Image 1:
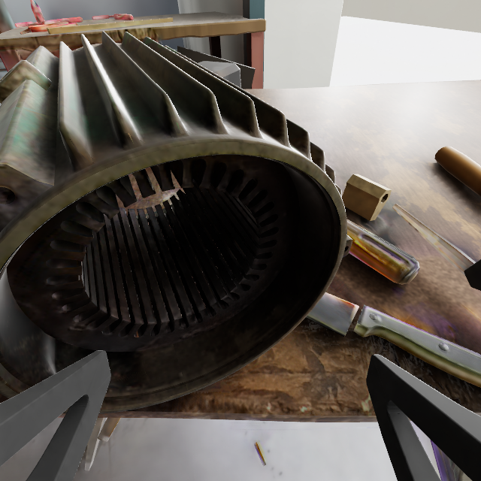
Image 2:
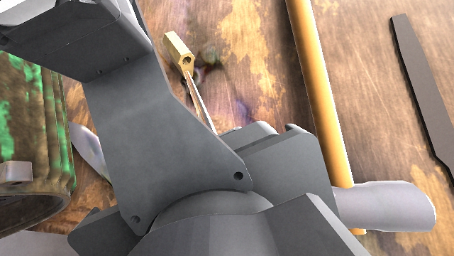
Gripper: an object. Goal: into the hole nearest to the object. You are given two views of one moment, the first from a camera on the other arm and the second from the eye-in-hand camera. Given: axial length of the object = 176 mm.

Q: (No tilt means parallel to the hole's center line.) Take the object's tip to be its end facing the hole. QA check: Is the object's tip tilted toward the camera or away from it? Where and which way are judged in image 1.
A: The tip is tilted 8° away from the camera.
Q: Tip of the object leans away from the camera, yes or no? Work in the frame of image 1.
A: Yes
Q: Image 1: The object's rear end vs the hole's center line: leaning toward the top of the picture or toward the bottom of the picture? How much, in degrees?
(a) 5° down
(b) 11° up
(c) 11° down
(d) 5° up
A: c
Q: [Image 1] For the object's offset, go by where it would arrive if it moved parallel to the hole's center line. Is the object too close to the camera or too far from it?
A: Too close
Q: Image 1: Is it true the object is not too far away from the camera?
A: Yes
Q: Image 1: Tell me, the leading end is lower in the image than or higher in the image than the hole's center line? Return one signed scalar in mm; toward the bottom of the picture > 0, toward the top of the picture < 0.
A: +2.2
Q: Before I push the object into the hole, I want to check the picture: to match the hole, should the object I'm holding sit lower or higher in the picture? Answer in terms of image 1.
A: higher
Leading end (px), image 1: x=394, y=206
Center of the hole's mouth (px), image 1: x=384, y=198
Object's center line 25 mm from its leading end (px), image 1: x=413, y=221
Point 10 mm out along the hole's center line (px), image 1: x=392, y=202
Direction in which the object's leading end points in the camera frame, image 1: [-0.36, -0.68, 0.64]
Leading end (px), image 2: x=186, y=72
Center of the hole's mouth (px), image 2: x=186, y=60
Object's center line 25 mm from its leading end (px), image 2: x=193, y=91
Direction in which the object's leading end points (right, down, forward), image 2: [-0.38, -0.89, 0.26]
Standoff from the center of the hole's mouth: 16.9 mm
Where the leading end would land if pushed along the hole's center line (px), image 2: x=179, y=63
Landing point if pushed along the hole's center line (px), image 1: x=380, y=198
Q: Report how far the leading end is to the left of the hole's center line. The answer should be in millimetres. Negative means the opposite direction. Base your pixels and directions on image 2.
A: +8.6
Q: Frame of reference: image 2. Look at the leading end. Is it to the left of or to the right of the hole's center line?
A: Left
